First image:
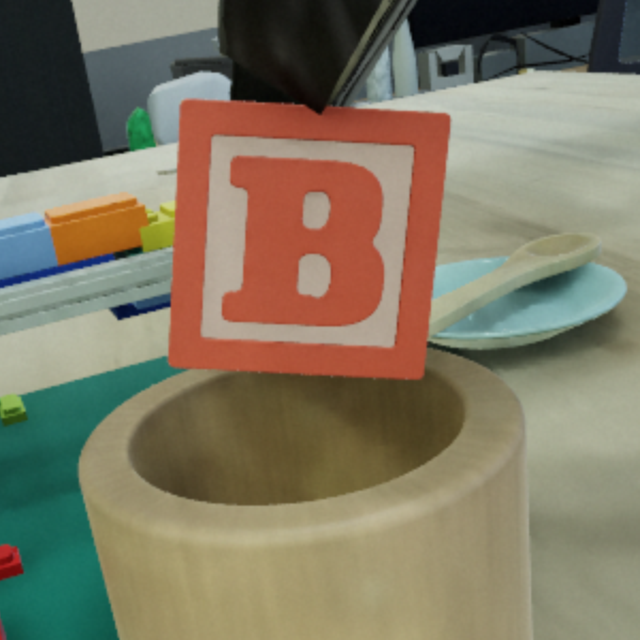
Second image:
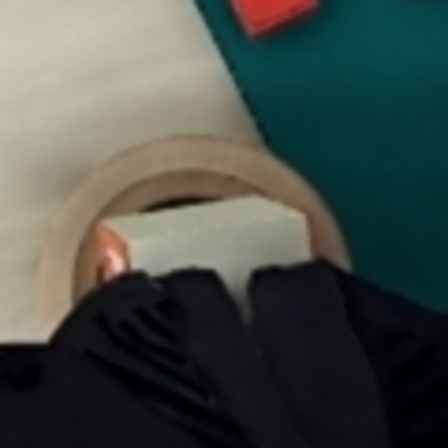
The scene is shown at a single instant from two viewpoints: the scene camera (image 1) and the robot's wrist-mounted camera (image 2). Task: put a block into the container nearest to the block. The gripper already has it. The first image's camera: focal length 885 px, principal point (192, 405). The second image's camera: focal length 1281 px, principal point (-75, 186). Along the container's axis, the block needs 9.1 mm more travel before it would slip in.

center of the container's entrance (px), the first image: (291, 417)
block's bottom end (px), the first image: (281, 353)
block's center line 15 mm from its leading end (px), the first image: (290, 235)
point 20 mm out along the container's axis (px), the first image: (270, 272)
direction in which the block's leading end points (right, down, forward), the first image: [-0.05, 0.98, 0.21]
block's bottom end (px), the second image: (190, 286)
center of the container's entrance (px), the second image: (191, 287)
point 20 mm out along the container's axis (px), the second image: (189, 284)
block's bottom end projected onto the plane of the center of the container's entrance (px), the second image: (190, 287)
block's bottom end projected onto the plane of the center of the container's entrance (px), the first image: (291, 417)

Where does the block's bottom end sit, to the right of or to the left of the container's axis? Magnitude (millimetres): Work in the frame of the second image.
0.1 mm left

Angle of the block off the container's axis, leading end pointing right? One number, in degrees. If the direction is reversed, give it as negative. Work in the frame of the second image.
-12

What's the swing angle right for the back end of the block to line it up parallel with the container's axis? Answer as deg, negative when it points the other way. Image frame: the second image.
-12

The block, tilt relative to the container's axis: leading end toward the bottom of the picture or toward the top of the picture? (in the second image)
up

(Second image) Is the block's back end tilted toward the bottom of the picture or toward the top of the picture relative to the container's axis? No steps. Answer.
down

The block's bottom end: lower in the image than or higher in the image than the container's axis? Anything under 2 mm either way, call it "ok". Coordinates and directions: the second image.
ok

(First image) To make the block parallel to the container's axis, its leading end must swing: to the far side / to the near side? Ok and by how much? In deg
12 degrees to the far side

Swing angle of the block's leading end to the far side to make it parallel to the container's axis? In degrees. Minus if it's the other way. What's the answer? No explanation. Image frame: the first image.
12
